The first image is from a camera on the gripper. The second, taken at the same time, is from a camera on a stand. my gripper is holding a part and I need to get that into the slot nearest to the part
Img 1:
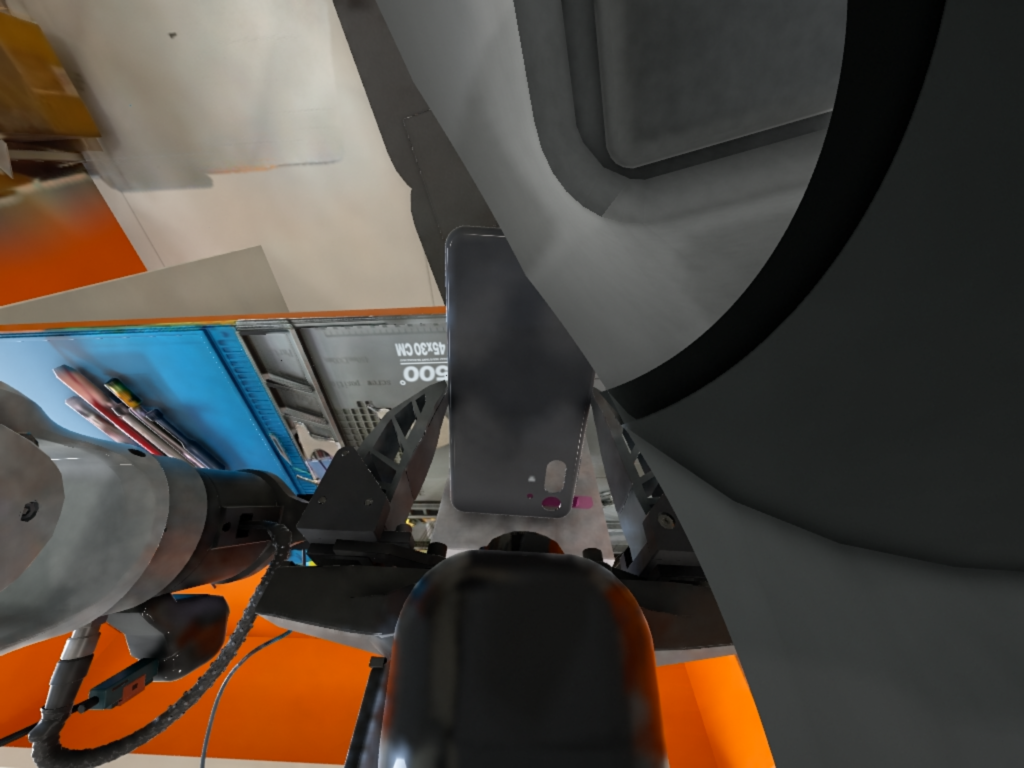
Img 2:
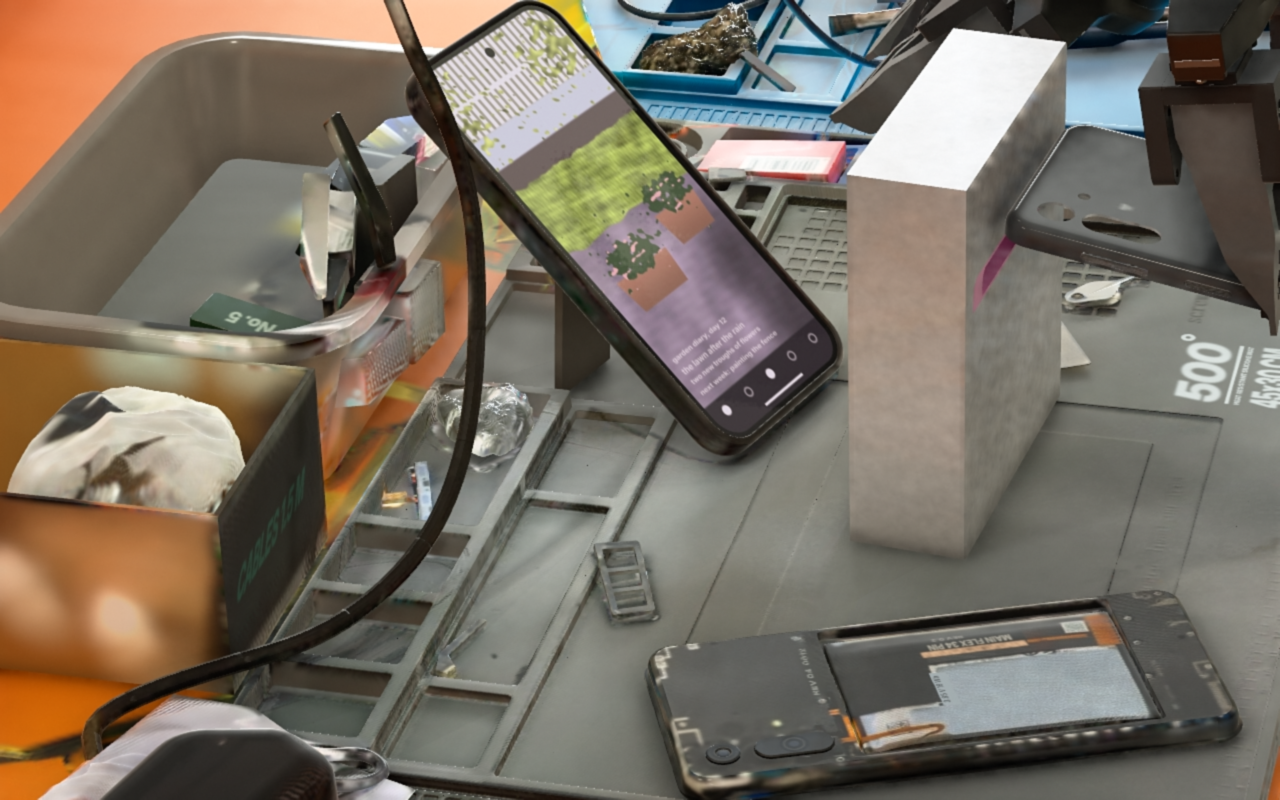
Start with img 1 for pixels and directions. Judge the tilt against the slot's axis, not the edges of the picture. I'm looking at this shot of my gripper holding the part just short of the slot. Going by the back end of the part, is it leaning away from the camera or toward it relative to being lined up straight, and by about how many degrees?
Away from the camera, 7.6°

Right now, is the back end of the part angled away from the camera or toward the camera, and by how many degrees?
Away from the camera, 7.6 degrees

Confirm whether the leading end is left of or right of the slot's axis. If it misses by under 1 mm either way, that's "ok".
left

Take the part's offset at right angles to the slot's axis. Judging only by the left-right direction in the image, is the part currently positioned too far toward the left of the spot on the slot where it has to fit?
Yes

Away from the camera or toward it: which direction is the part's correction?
Away from the camera.

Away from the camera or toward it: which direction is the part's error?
Toward the camera.
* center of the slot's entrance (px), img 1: [522, 498]
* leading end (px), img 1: [510, 513]
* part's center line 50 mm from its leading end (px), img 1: [515, 448]
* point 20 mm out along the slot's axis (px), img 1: [524, 478]
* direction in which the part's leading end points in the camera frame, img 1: [-0.06, 0.91, 0.41]
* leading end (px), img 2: [1033, 176]
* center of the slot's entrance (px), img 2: [1018, 227]
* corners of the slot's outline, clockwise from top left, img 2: [1052, 162], [1052, 185], [982, 296], [982, 271]
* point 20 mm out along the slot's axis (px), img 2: [1081, 236]
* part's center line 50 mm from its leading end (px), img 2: [1189, 217]
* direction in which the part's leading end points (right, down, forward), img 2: [-0.93, -0.26, 0.26]
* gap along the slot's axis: 2 mm
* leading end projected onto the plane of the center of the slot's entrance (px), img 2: [1025, 175]
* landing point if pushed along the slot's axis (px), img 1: [510, 515]

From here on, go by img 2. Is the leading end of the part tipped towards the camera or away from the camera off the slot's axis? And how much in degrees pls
towards, 3.2 deg

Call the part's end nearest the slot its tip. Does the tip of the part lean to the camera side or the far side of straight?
It leans to the camera side, by 3.2°.
